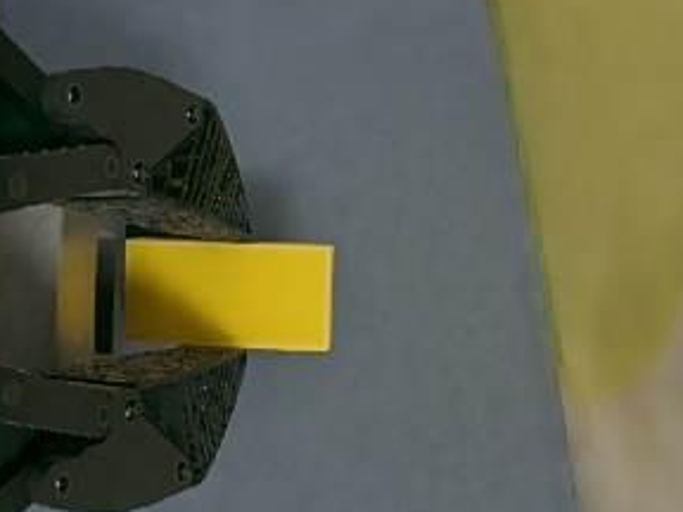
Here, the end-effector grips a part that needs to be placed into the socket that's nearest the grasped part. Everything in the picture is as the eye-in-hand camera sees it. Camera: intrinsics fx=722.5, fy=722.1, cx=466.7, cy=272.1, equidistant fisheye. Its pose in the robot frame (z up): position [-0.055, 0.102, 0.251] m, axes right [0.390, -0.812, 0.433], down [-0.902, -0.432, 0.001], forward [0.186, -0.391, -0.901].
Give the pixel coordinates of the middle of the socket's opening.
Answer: (104, 298)
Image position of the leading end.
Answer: (131, 288)
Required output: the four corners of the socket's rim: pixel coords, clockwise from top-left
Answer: (98, 234), (116, 239), (112, 355), (93, 362)
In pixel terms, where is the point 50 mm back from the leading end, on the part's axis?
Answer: (304, 295)
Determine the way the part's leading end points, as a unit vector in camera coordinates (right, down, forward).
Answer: [-0.99, -0.04, -0.14]
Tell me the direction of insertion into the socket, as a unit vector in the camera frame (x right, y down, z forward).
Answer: [-0.98, -0.05, -0.21]
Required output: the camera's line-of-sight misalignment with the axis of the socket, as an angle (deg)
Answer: 74°
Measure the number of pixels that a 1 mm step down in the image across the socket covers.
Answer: 3.6
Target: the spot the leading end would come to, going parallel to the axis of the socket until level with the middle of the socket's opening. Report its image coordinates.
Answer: (111, 287)
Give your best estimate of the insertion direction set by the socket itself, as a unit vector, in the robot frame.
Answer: [-0.38, 0.90, -0.23]
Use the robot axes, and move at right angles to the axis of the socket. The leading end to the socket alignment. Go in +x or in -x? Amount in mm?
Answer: -x, 3.1 mm
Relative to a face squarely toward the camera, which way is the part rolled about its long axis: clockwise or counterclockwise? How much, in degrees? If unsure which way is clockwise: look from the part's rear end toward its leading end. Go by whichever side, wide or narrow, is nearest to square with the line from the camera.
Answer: counterclockwise, 6°
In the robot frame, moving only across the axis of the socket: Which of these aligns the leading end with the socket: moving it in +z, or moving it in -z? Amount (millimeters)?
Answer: Can't tell exactly from this view: somewhere between 0.0 mm and 11.0 mm +z. I'd look again from closer, or from another side.
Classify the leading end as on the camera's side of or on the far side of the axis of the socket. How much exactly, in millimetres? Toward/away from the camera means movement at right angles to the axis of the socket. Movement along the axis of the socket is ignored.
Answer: Can't tell exactly from this view: probably between 3.0 mm to the far side and 14.0 mm to the far side. I'd look again from closer, or from another side.
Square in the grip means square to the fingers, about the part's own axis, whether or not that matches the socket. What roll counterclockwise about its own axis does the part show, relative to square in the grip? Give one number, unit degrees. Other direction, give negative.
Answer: 5
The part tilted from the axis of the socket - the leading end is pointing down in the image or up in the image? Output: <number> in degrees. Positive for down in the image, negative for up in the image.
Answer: 0
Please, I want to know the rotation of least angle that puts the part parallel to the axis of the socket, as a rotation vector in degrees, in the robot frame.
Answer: [4, 1, -1]
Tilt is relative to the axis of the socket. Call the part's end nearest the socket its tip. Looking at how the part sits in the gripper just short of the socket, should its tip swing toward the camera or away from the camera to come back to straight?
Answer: Its tip should swing 4° toward the camera.
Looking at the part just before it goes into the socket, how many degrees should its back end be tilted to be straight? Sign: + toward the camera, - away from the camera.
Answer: -4°
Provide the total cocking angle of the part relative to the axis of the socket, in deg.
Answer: 4°
